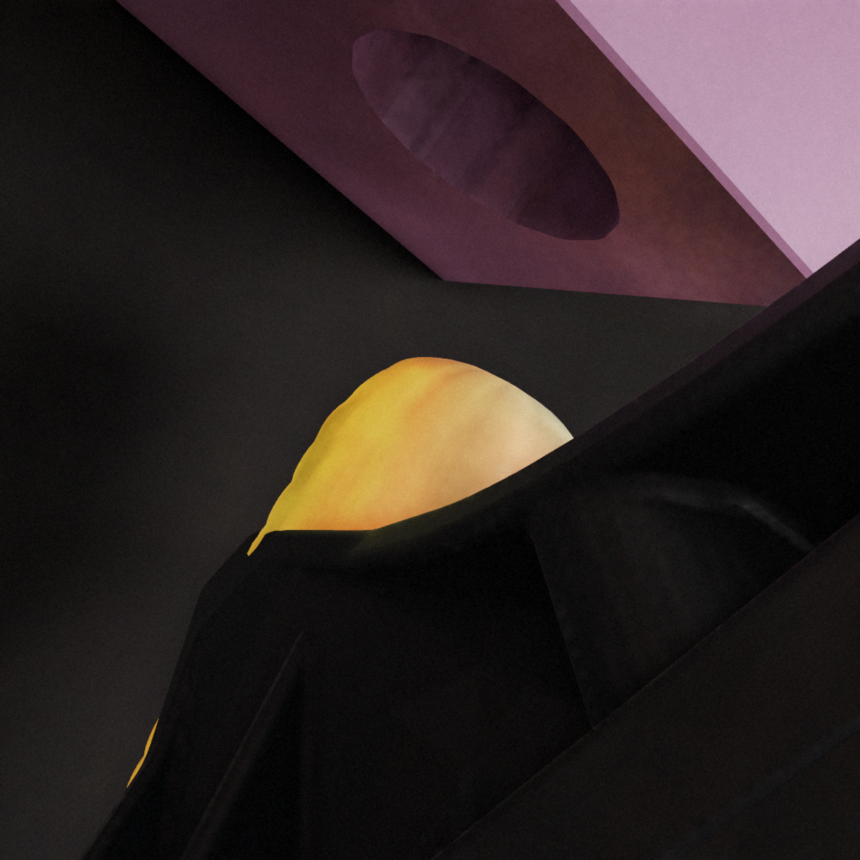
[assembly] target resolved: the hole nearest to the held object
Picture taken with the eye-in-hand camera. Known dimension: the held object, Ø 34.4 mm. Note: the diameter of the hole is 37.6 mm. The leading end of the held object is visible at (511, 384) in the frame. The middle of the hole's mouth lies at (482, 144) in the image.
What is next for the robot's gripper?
Tilt the held object's back end 3° left and 3° toward the camera, pivoting on its leading end. Move the held object 19 mm left and 2 mm toward the camera. Then guide it straight in.
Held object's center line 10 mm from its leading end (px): (469, 456)
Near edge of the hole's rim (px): (509, 77)
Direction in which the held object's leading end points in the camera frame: [0.50, -0.86, 0.07]
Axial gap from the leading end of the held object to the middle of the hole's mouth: 22 mm
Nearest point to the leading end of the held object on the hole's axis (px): (381, 293)
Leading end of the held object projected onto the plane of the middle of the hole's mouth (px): (608, 235)
